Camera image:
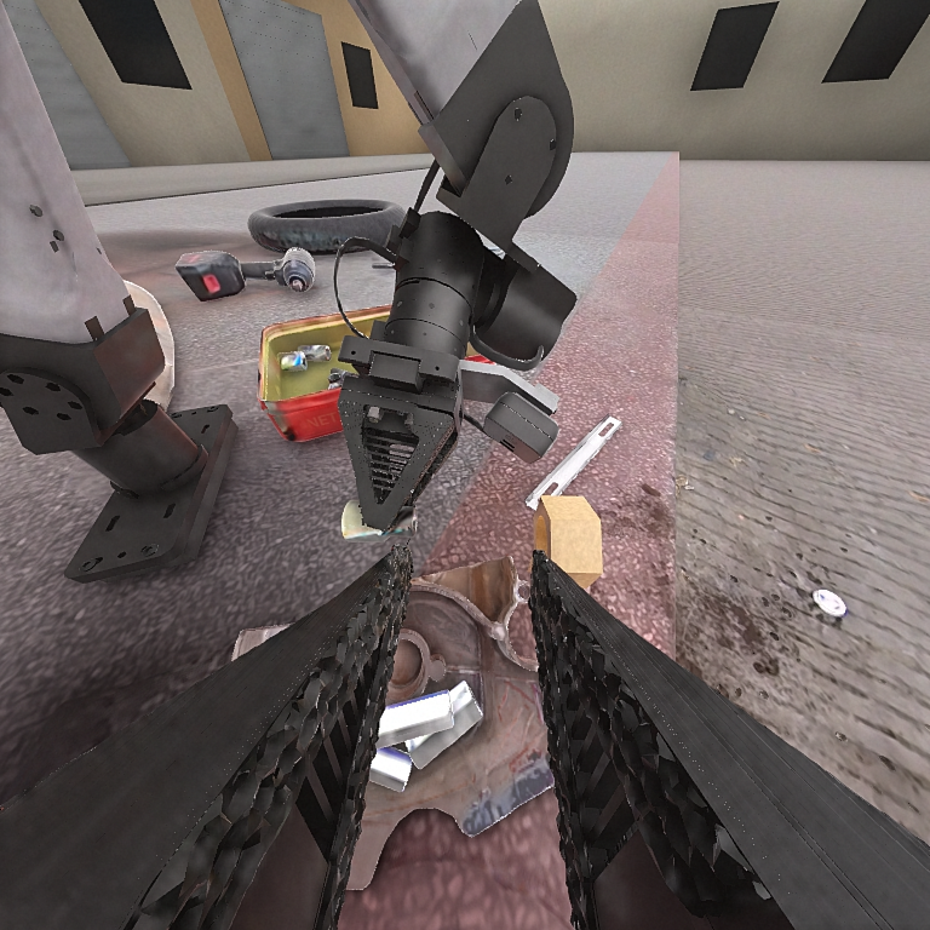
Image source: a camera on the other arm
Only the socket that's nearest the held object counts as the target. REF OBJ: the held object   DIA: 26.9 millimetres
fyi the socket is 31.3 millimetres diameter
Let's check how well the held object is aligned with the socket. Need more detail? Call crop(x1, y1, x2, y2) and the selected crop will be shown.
crop(250, 390, 590, 730)
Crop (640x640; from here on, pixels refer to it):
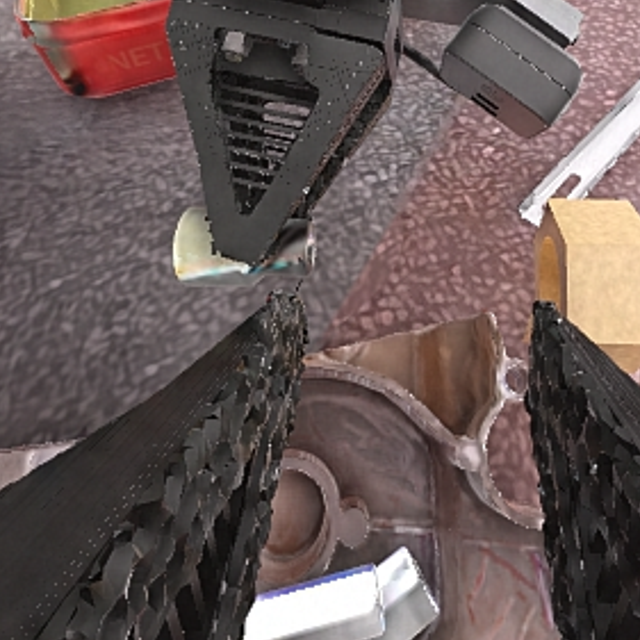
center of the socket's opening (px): [548, 282]
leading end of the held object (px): [310, 247]
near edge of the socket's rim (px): [560, 284]
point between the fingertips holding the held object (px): [250, 257]
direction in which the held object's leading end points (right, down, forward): [1.00, 0.01, -0.03]
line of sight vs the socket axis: 77.4°
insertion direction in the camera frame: [1.00, 0.02, -0.03]
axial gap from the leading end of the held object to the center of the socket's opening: 82.2 mm
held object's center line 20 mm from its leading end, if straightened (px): [253, 245]
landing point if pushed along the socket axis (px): [548, 253]
